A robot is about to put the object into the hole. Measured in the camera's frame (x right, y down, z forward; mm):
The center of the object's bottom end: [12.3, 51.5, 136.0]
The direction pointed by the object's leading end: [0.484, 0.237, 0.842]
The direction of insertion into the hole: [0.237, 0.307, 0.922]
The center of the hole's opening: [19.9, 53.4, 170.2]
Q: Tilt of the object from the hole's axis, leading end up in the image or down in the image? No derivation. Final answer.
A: Up

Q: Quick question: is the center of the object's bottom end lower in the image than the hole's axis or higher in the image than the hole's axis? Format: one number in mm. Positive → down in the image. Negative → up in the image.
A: 9.0

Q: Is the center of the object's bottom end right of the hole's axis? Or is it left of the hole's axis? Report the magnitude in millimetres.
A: Right, 0.5 mm

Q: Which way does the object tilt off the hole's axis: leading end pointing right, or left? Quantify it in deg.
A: Right, 15 degrees
